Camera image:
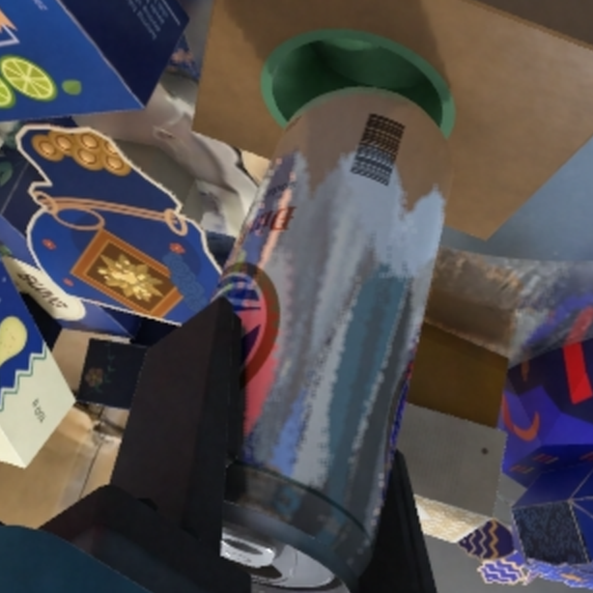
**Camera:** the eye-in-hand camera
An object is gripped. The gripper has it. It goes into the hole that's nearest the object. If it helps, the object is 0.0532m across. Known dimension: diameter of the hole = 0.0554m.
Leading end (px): (369, 148)
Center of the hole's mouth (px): (354, 104)
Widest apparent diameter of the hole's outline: 175 px
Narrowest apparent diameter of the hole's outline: 114 px
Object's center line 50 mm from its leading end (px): (331, 265)
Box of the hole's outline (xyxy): [272, 38, 442, 159]
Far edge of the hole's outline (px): (340, 154)
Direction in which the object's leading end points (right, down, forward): [0.29, -0.74, 0.60]
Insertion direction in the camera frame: [0.30, -0.86, 0.42]
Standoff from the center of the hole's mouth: 14.0 mm
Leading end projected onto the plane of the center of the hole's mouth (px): (380, 113)
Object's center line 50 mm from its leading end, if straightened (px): (327, 286)

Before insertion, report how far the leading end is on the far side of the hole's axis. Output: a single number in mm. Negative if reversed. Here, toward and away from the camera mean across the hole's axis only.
0.7

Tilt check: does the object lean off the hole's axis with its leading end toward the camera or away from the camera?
Away

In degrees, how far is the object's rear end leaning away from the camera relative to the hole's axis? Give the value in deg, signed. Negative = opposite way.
-12
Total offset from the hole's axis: 8.5 mm
